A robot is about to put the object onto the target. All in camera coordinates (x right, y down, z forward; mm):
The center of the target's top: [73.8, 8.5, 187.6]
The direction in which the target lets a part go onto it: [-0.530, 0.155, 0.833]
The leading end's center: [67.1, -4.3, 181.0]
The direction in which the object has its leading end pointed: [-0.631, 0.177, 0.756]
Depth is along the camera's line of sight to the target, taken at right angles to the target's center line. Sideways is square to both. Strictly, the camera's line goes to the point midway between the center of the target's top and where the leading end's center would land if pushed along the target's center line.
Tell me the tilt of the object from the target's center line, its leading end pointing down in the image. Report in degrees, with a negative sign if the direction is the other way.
1

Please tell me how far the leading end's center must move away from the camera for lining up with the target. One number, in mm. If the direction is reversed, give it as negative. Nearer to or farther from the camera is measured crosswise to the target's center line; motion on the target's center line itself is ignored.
7.9

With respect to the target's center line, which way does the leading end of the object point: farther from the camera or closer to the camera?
closer

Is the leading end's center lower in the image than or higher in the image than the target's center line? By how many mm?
13.2 mm higher
